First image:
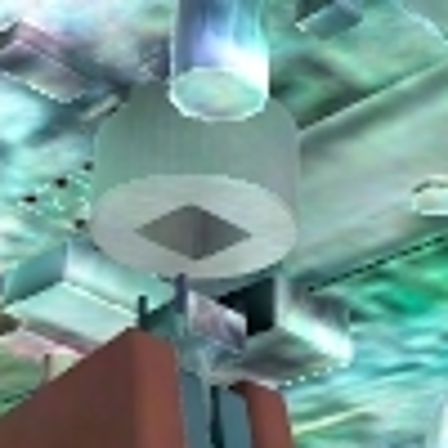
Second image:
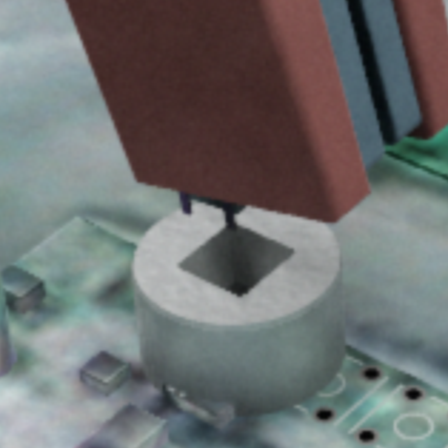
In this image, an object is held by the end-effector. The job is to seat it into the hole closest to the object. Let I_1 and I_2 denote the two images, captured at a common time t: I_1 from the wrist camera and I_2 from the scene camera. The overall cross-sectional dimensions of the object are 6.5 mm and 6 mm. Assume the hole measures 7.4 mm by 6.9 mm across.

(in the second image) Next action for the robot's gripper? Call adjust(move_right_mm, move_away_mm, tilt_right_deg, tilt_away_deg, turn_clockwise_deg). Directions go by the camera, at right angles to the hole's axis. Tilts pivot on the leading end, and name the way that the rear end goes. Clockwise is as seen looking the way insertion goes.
adjust(-0.1, 0.0, 5, -2, 1)
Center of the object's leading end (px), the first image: [190, 300]
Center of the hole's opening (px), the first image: [193, 233]
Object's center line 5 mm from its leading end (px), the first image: [190, 356]
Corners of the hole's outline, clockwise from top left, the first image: [130, 231], [189, 202], [255, 235], [196, 261]
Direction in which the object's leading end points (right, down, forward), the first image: [-0.02, -0.80, 0.61]
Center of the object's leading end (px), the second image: [233, 200]
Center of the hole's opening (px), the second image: [236, 258]
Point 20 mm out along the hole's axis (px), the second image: [221, 54]
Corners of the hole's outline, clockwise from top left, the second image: [174, 266], [231, 221], [297, 250], [241, 297]
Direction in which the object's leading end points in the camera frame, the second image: [0.20, 0.83, 0.52]
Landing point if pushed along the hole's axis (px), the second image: [237, 258]
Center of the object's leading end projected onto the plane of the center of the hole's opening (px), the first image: [192, 234]

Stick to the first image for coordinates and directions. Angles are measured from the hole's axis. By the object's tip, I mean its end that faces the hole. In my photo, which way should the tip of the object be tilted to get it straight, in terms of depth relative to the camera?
Toward the camera

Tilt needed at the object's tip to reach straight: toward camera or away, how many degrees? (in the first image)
Toward, 5°
